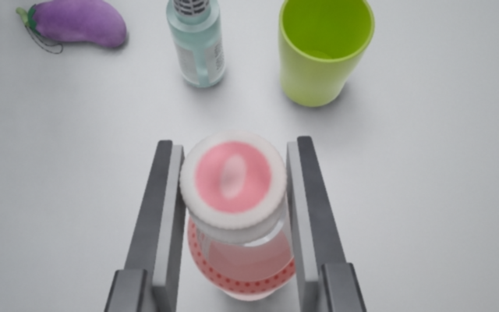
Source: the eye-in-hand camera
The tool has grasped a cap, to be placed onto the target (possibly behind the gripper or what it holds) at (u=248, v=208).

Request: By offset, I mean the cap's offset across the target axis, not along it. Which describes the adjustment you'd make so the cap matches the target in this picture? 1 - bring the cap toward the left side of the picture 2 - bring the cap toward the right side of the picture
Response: 2
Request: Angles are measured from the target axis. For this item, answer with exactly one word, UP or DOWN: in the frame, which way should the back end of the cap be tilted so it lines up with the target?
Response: DOWN
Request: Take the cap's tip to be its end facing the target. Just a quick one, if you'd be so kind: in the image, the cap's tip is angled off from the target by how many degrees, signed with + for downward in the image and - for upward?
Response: +4°
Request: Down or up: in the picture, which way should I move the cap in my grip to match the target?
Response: up
